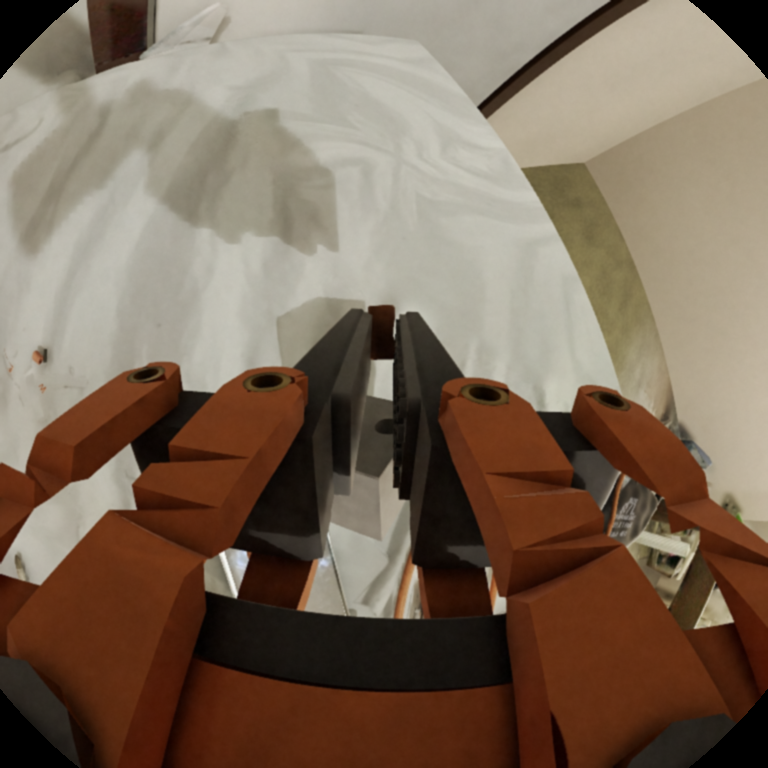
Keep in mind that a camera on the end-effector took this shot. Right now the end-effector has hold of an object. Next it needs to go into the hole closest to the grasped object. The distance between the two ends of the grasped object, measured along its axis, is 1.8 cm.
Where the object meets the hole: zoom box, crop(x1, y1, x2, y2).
crop(270, 250, 500, 480)
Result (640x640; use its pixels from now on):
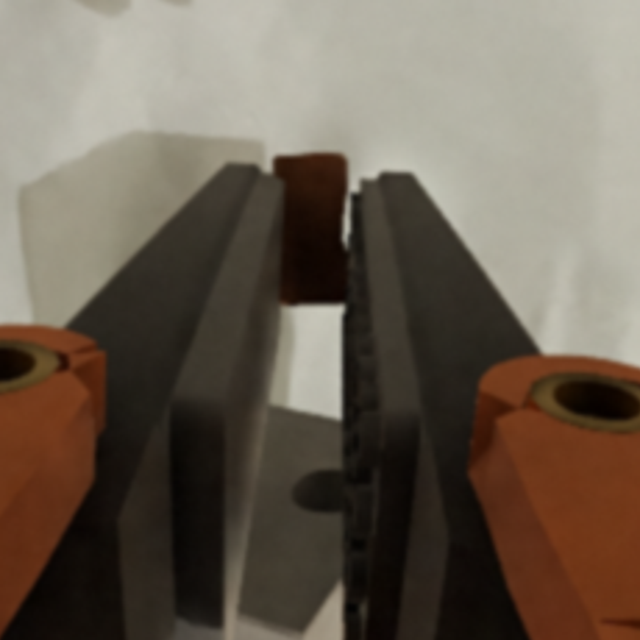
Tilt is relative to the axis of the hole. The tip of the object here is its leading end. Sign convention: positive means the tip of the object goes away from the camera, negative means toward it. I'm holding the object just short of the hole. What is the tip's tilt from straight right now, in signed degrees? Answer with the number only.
-15.4
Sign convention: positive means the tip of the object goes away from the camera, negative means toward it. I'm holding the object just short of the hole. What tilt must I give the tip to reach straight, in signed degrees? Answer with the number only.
15.4
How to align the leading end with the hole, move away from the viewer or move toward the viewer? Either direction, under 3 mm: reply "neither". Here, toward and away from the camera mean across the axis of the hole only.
away
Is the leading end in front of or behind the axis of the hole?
in front
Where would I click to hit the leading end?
(315, 306)
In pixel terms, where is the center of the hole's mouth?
(331, 490)
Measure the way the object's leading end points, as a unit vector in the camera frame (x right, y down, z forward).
[0.03, 0.98, 0.21]
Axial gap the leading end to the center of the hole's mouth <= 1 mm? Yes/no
no
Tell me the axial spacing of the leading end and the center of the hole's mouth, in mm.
32 mm
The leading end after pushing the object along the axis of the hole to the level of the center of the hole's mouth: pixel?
(320, 530)
